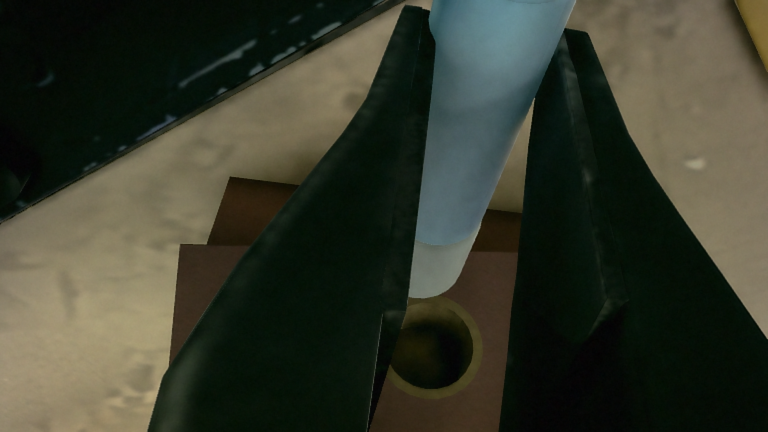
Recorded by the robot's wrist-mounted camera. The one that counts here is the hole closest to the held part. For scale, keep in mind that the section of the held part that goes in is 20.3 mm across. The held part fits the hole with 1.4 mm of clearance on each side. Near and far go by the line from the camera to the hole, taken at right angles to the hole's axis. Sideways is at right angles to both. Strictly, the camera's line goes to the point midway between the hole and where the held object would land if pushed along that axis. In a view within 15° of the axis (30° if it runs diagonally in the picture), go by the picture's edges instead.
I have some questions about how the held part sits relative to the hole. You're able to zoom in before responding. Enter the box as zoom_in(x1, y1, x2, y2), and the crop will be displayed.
zoom_in(190, 10, 580, 400)
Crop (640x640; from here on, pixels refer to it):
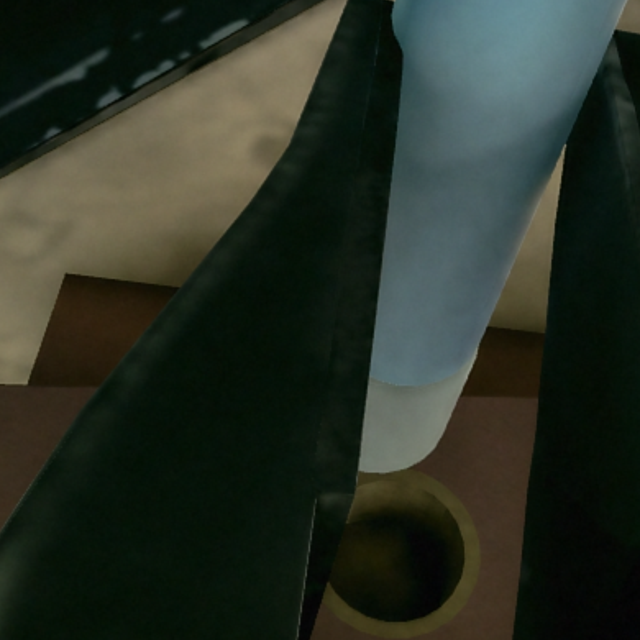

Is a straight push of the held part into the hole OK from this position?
Not yet. Tilt the held part's tail end 4.5° to the near side, pivoting on its leading end. Shift the held part 10.9 mm right and 5.5 mm to the near side. Then push it straight in.

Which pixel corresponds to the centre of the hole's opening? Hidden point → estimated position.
(392, 549)

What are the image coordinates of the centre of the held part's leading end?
(371, 412)

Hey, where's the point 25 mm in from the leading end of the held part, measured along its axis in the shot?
(402, 319)

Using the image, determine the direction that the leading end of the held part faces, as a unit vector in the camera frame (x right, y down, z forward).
[-0.12, 0.51, 0.85]

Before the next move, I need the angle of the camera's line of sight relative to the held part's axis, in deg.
29.0

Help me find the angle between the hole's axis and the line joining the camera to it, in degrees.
19.7

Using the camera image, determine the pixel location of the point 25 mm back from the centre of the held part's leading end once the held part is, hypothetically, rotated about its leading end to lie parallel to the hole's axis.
(400, 333)

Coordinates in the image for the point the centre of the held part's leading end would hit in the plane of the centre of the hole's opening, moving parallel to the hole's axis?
(342, 492)

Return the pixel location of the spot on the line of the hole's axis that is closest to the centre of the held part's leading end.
(429, 477)
